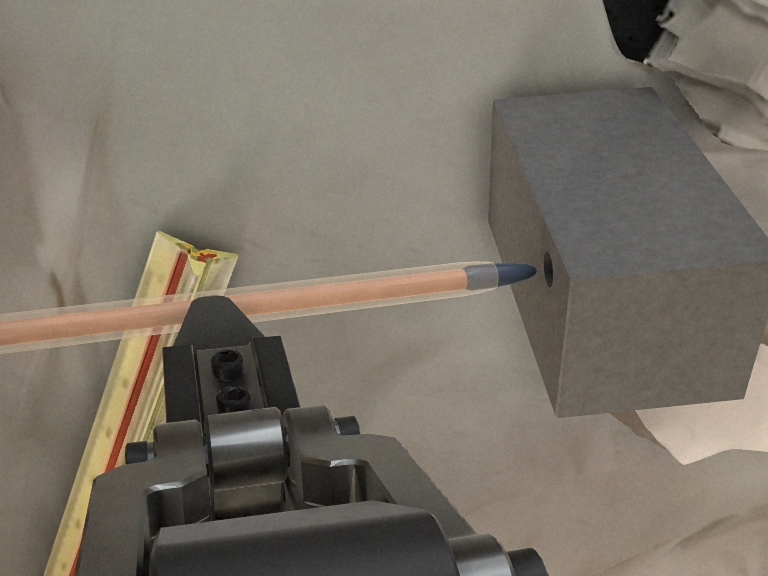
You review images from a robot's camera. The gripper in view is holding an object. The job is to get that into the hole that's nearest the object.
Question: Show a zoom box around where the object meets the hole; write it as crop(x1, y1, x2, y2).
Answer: crop(370, 160, 560, 350)
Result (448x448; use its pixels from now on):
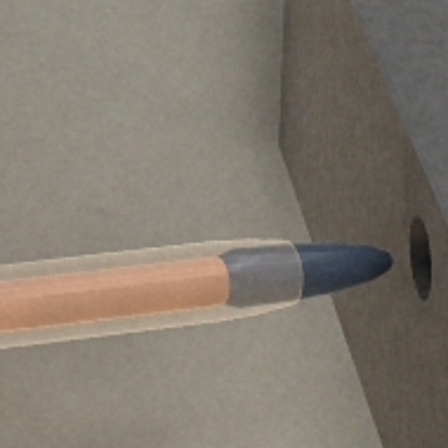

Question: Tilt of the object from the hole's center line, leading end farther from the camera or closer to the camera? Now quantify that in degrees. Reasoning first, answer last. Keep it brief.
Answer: If it were straight, the object would be seen about 77° from end-on
It's seen about 63° from end-on
Its tail end leans 77 - 63 = 14° closer to the camera, so its leading end points farther from the camera
Answer: Farther, 14°

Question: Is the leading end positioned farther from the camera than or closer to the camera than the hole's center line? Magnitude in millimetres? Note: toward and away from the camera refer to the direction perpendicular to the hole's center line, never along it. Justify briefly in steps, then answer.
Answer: Leading end at (391, 260), hole at (420, 257)
Gap along the axis ≈ 2.2 mm
Pushed straight in, it lands at (413, 258)
Its miss has a component of 7.3 px farther from the camera
Scale that way ≈ 2.39 px/mm
Offset = 7.3 / 2.39 = 3.1 mm
Answer: Farther, 3.1 mm

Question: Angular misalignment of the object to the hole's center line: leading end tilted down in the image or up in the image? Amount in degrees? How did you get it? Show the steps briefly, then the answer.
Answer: Leading end at (391, 260)
30 mm back along its center line: (108, 294)
If it were straight, that would be at (92, 288)
The difference has a component of 7.3 px down in the image
At about 10.28 px/mm, that's 7.3 / 10.28 = 0.7 mm
Its tail end leans asin(0.7 / 30) = 1° that way, so its leading end points up in the image
Answer: Up, 1°
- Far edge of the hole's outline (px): (410, 258)
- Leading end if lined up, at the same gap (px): (398, 260)
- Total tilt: 14°
